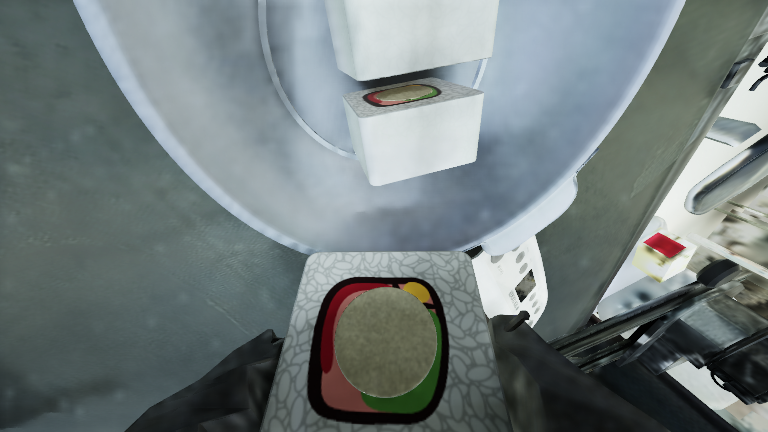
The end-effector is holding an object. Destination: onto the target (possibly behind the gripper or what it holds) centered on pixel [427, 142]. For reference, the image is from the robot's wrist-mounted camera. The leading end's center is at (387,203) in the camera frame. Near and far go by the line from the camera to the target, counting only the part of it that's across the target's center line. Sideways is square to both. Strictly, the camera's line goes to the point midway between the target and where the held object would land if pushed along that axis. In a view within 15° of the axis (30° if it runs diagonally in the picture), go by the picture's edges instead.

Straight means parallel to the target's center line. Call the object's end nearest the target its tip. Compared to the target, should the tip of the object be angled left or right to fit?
Left.

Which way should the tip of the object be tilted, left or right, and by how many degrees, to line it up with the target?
Left, 21 degrees

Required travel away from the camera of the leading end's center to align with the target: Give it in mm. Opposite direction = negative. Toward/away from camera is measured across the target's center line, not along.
0

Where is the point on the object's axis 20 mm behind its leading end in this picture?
(385,266)

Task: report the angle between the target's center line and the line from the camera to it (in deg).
32

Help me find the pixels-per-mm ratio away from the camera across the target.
2.9

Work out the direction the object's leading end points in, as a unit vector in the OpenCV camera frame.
[0.03, -0.74, 0.67]

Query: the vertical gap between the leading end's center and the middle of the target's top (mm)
11

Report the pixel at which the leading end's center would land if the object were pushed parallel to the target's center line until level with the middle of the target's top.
(378,185)
